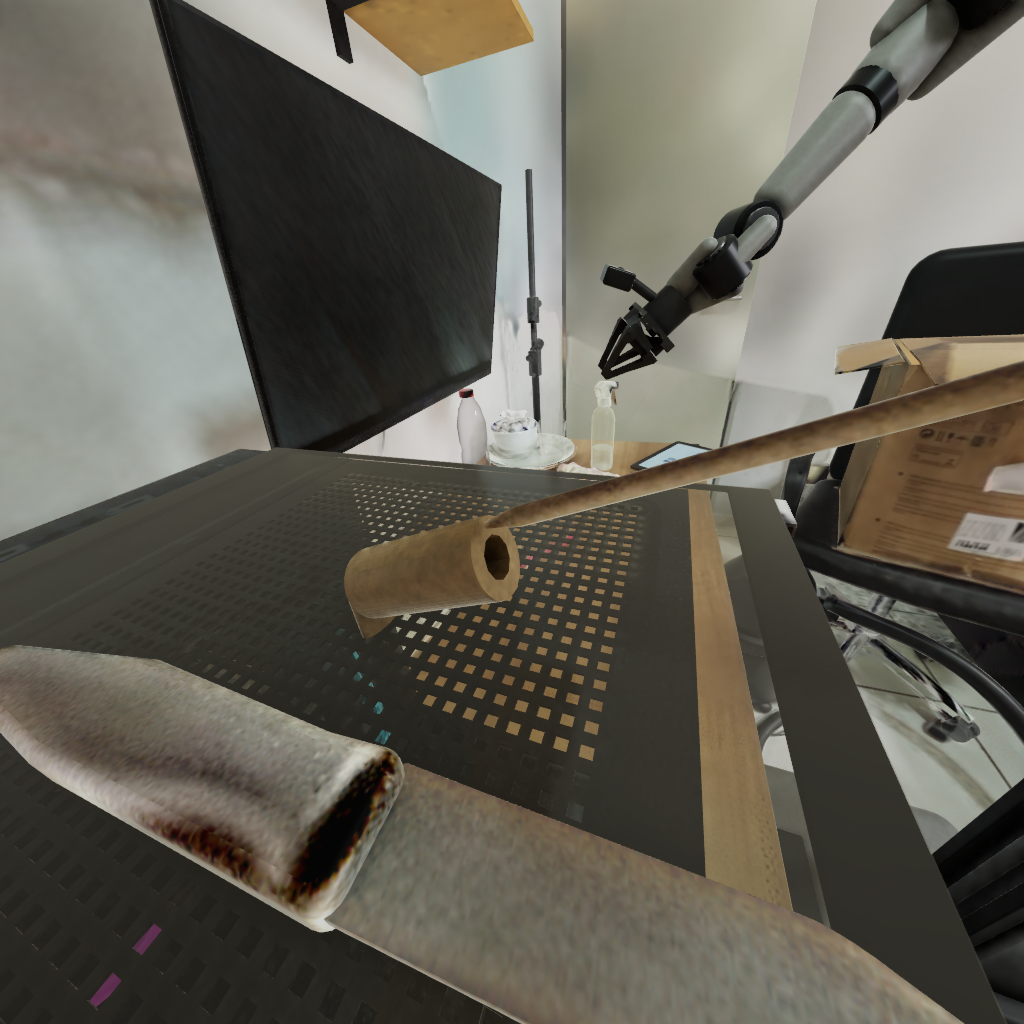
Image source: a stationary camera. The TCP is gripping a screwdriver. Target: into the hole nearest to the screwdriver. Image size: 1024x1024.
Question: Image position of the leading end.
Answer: (486, 525)

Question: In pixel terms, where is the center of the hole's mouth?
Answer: (497, 556)

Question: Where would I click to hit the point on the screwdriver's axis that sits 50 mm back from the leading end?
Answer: (770, 450)

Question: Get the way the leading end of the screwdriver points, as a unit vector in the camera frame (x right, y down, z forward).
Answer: [-0.84, 0.23, 0.50]

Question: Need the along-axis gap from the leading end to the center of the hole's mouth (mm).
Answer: 2 mm

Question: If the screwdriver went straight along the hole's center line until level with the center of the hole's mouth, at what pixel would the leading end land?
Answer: (479, 526)

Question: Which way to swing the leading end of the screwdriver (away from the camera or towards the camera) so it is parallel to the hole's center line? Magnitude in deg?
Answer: towards, 1°

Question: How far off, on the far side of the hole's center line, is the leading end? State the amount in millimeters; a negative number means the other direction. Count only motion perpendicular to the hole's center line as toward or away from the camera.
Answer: -4

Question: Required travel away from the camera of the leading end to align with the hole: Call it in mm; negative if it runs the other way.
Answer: +4
